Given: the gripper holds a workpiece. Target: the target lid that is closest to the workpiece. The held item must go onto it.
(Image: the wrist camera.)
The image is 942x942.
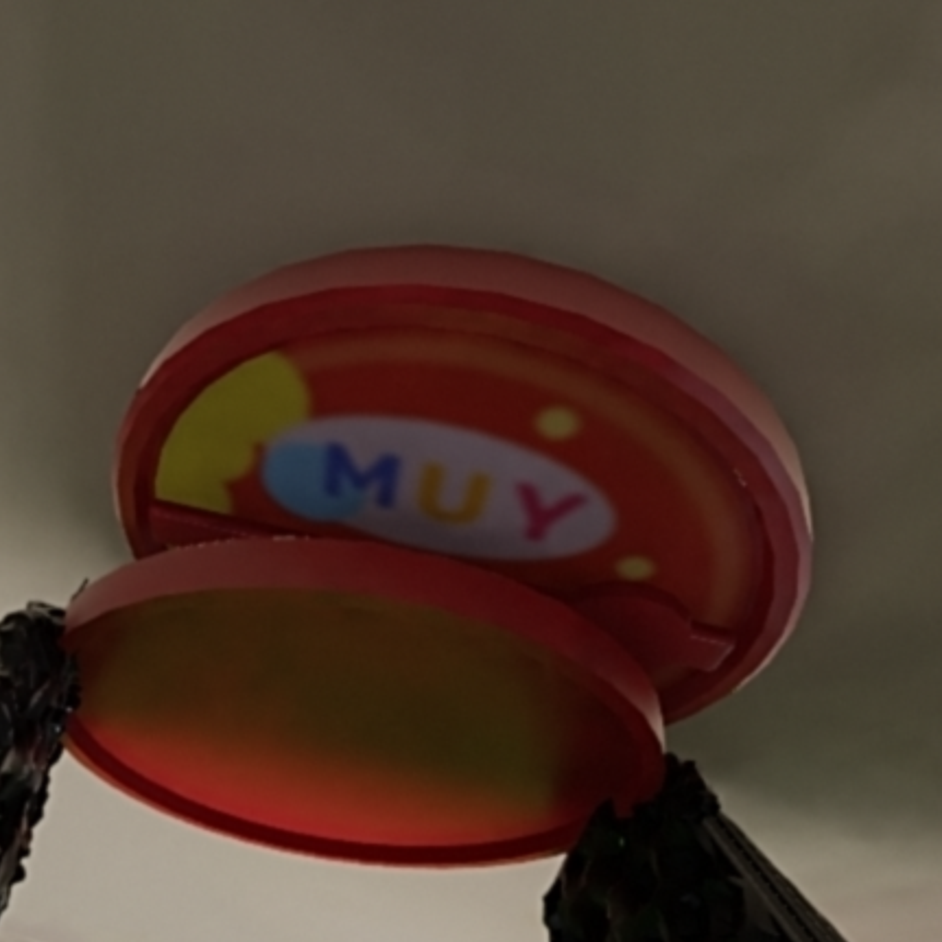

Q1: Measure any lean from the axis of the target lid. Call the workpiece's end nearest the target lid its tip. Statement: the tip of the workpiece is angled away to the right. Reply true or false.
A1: false

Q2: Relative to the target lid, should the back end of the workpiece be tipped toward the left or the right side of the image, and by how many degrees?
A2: Toward the left side, 6 degrees

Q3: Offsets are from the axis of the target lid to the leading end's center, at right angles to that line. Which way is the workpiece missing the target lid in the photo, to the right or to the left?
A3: It's missing it to the left.

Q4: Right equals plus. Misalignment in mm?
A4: -3.7 mm

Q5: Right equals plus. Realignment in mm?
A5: 3.7 mm

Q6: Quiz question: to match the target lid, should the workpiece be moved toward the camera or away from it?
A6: Toward it

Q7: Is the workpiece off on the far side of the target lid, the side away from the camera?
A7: Yes

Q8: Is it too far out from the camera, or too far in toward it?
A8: Too far out from the camera, 13.4 mm.
